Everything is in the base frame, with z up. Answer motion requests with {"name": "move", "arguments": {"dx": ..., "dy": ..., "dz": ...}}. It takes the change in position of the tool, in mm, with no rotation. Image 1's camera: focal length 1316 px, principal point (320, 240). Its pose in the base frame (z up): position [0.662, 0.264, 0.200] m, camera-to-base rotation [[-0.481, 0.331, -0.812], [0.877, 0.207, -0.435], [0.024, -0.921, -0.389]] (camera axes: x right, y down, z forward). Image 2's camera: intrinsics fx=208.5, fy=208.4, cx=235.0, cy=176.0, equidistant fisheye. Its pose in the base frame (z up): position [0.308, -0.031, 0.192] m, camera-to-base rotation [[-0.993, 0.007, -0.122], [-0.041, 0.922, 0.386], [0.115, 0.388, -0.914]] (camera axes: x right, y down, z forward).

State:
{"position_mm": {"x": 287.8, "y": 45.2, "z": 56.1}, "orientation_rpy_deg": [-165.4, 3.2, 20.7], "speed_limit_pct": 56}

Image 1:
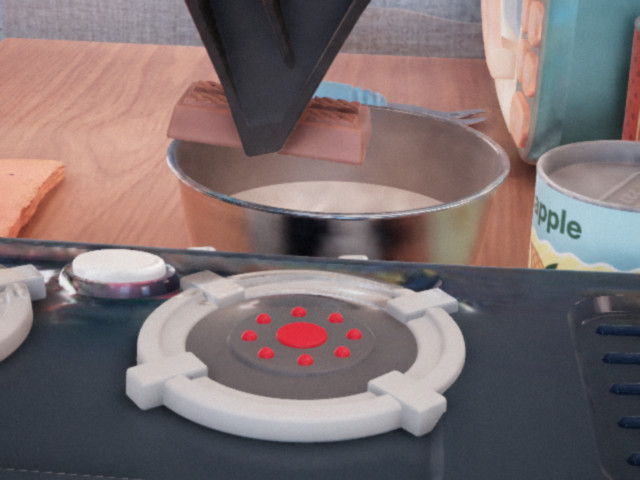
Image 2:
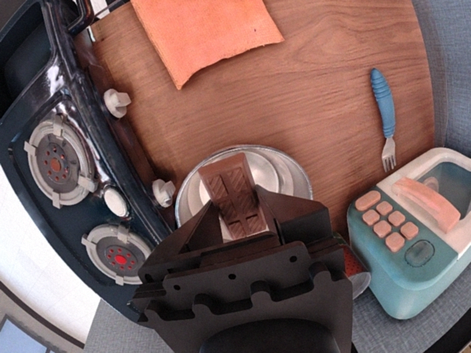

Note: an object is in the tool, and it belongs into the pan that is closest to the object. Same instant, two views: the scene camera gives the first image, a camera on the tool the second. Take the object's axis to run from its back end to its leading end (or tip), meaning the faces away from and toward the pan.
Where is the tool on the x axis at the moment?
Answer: 287.8 mm
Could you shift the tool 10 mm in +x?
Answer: {"name": "move", "arguments": {"dx": 10.0, "dy": 0.0, "dz": 0.0}}
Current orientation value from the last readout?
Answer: [-165.4, 3.2, 20.7]
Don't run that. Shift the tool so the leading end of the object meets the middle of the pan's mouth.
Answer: {"name": "move", "arguments": {"dx": -11.6, "dy": 20.2, "dz": -5.6}}
